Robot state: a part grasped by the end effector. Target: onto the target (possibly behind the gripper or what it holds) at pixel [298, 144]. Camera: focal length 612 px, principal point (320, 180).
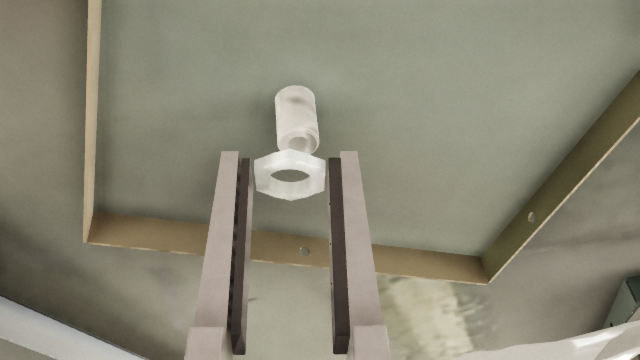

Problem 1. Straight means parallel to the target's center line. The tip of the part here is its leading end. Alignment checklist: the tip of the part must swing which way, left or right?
left
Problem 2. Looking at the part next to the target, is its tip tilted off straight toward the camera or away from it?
Its tip is tilted off toward the camera.
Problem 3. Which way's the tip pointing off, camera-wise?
Toward the camera.
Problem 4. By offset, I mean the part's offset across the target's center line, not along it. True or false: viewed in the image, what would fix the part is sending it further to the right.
True
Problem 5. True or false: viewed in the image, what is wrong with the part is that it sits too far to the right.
False
